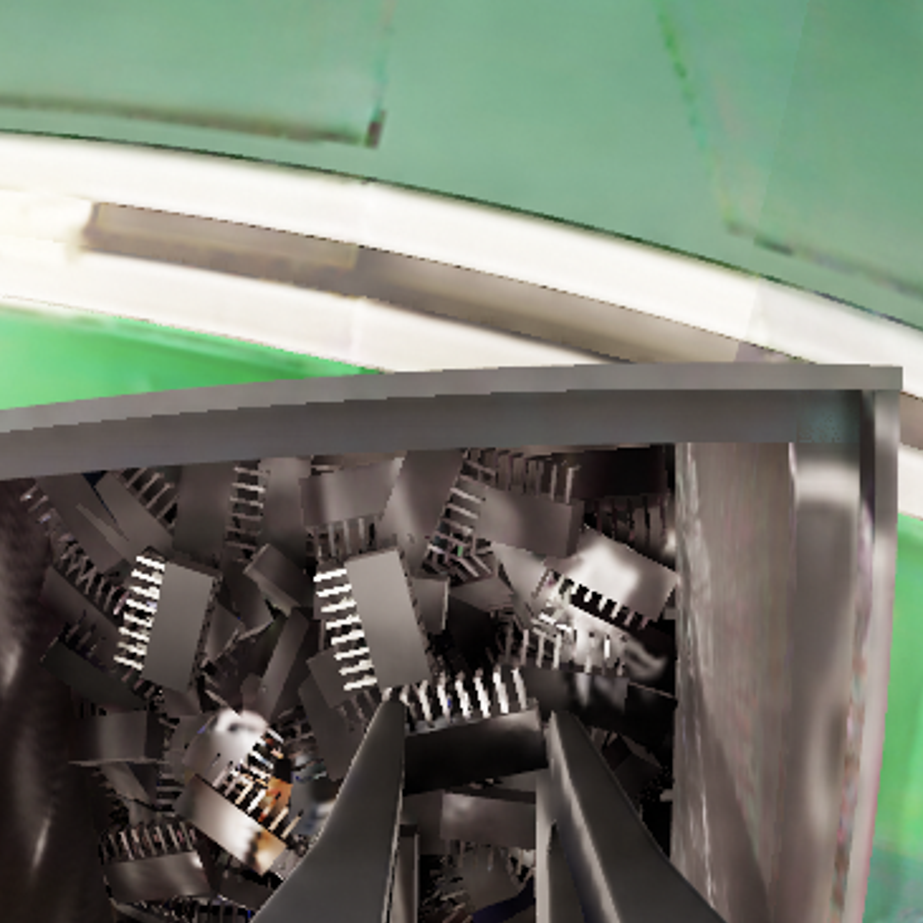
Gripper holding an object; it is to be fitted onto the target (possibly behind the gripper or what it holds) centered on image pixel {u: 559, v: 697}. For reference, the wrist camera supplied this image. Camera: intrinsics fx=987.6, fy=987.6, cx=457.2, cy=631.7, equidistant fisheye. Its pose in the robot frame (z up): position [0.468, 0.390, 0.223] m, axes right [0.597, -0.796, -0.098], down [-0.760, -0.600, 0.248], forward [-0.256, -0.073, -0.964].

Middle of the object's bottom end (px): (464, 722)
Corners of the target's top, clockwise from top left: (496, 662), (629, 678), (621, 731), (490, 715)
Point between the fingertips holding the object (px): (474, 734)
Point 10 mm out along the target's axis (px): (559, 718)
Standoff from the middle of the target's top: 19.3 mm
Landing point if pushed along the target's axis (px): (475, 680)
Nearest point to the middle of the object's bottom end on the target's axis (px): (559, 740)
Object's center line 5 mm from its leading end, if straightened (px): (461, 734)

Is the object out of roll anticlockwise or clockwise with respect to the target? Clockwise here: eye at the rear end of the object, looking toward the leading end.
Anticlockwise

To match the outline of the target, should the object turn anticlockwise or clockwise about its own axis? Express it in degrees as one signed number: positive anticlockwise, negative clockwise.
-20.0

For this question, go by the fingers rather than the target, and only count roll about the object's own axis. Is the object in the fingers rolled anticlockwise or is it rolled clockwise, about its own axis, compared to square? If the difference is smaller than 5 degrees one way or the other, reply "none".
Anticlockwise

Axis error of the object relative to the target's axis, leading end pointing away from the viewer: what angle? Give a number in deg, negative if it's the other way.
-1.2

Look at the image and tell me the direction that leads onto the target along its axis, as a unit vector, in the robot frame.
[0.00, 0.00, -1.00]

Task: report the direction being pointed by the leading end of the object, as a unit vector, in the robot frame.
[0.01, 0.02, -1.00]

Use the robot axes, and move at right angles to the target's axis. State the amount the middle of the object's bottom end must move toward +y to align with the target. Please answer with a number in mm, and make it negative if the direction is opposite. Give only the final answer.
-11.9

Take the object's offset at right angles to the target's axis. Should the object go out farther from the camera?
Yes

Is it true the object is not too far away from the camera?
Yes
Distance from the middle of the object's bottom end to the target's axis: 13.3 mm
